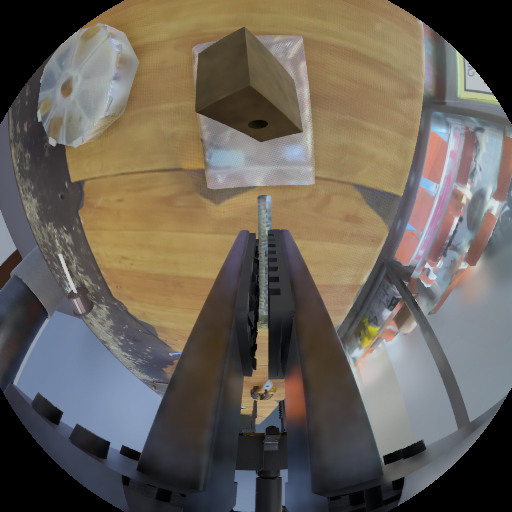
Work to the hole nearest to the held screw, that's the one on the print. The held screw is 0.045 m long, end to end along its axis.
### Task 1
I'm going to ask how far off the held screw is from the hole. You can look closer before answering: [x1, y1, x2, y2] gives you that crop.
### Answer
[110, 90, 370, 350]
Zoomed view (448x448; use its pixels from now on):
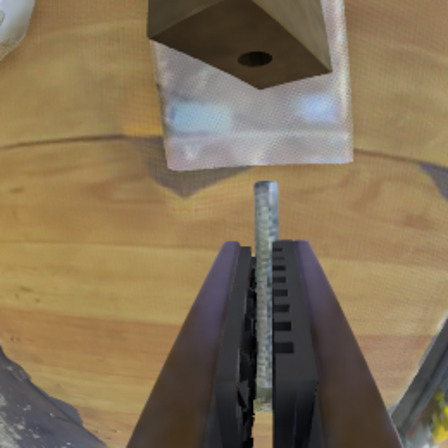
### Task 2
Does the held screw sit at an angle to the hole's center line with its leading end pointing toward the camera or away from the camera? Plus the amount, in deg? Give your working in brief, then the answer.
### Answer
If it were straight, the held screw would be seen about 83° from end-on
It's seen about 82° from end-on
Its rear end leans 83 - 82 = 1° toward the camera, so its leading end points away from the camera
Answer: Away, 1 deg
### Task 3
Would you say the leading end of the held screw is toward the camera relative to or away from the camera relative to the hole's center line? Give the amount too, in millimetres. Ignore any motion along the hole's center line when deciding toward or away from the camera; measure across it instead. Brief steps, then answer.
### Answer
Leading end at (265, 181), hole at (254, 59)
Gap along the axis ≈ 26.4 mm
Pushed straight in, it lands at (255, 59)
Its miss has a component of 0.4 px away from the camera
Scale that way ≈ 2.11 px/mm
Offset = 0.4 / 2.11 = 0.2 mm
Answer: Away, 0.2 mm
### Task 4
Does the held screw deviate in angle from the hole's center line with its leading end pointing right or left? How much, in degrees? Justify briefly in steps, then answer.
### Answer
Leading end at (265, 181)
30 mm back along its center line: (267, 333)
If it were straight, that would be at (275, 331)
The difference has a component of 8.3 px left
At about 4.92 px/mm, that's 8.3 / 4.92 = 1.7 mm
Its rear end leans asin(1.7 / 30) = 3° that way, so its leading end points right
Answer: Right, 3 deg
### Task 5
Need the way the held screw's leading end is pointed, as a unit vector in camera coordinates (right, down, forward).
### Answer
[-0.01, -0.99, -0.16]
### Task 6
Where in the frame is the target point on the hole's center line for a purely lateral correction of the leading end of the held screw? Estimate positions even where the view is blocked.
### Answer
(265, 181)
